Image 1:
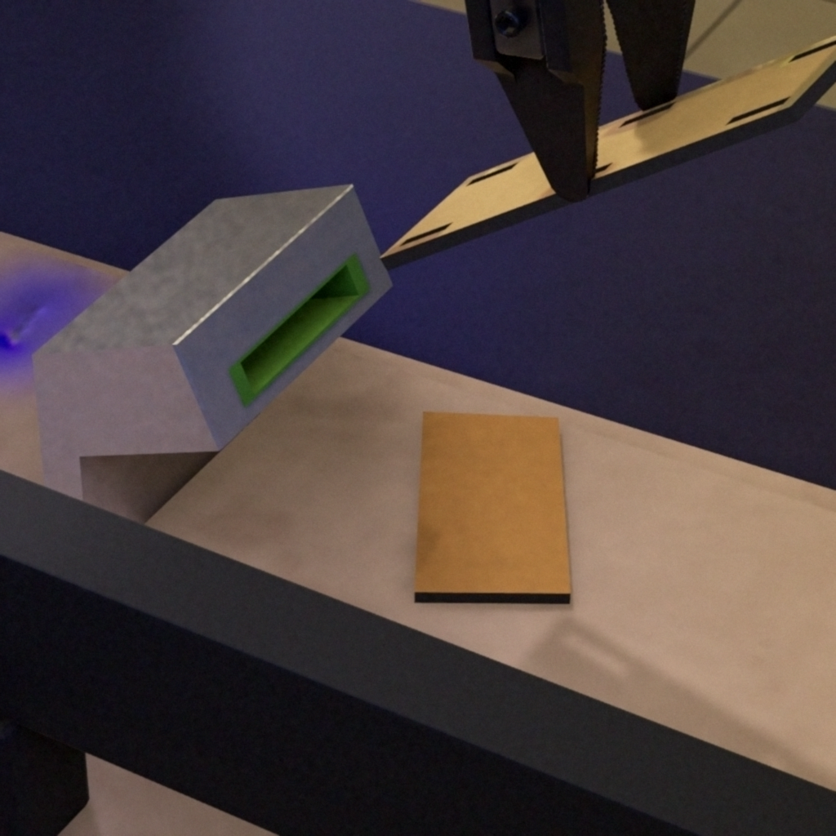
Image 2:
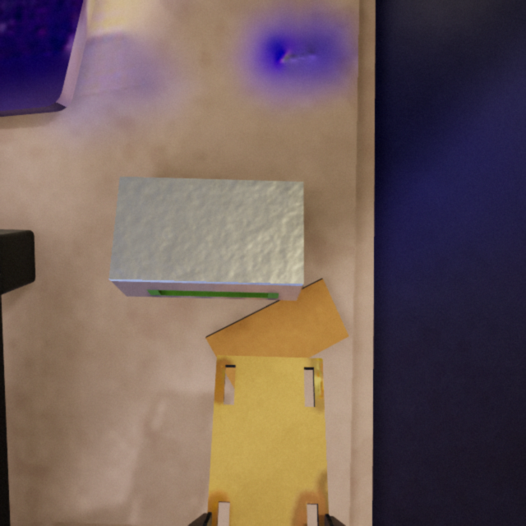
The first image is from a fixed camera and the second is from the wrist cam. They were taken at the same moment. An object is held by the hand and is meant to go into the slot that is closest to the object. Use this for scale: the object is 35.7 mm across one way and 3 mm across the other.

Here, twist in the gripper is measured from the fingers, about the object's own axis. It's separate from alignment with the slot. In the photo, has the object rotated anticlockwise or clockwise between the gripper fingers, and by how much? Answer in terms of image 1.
It has rotated 2° clockwise between the fingers.
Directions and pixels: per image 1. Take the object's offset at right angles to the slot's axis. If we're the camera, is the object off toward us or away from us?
away from us
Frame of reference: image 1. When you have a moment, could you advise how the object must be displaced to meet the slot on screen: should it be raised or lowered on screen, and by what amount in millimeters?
Lowered, 18.9 mm
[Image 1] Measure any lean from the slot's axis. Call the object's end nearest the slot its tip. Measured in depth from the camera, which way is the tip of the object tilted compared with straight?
Away from the camera
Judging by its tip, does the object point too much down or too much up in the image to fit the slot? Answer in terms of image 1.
down
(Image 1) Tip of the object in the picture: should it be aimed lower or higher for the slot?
higher
